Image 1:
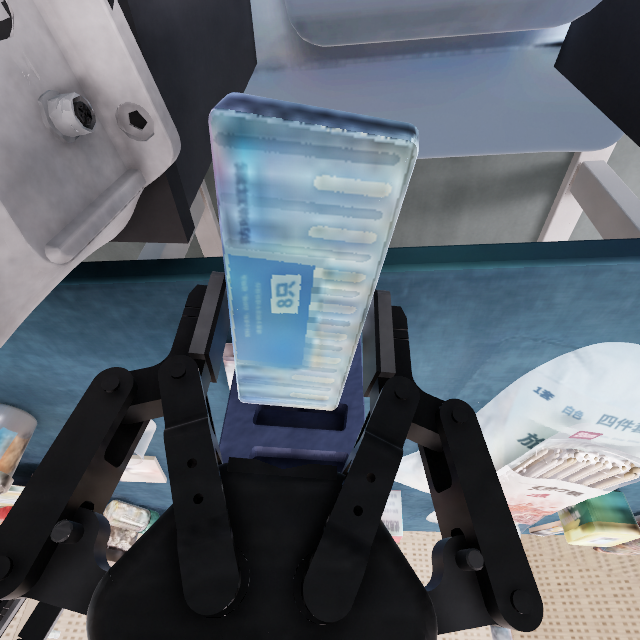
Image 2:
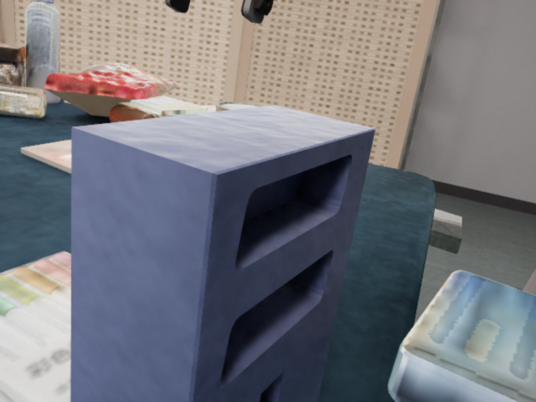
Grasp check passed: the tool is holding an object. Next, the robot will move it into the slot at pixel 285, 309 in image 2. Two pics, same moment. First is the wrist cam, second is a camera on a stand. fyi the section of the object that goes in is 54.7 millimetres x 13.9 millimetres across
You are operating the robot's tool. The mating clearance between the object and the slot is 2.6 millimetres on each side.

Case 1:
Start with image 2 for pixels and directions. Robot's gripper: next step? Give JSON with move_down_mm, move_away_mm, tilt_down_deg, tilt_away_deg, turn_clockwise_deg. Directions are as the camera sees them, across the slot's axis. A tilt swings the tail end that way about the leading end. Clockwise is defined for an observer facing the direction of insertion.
{"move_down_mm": 11.2, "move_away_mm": -2.1, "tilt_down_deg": 0, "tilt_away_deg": 1, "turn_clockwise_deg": 0}
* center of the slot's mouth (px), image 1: (301, 413)
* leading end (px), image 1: (291, 397)
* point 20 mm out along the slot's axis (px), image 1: (303, 398)
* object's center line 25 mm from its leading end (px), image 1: (293, 372)
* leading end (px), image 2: (421, 321)
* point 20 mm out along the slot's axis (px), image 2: (349, 338)
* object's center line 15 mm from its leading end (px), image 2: (481, 346)
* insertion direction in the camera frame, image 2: [-0.84, -0.28, 0.46]
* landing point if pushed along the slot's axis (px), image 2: (302, 273)
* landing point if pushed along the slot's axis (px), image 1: (288, 425)
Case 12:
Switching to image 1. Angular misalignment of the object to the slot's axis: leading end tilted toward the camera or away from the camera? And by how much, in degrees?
0°
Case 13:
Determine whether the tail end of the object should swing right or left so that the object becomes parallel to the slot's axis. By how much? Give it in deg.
1° left
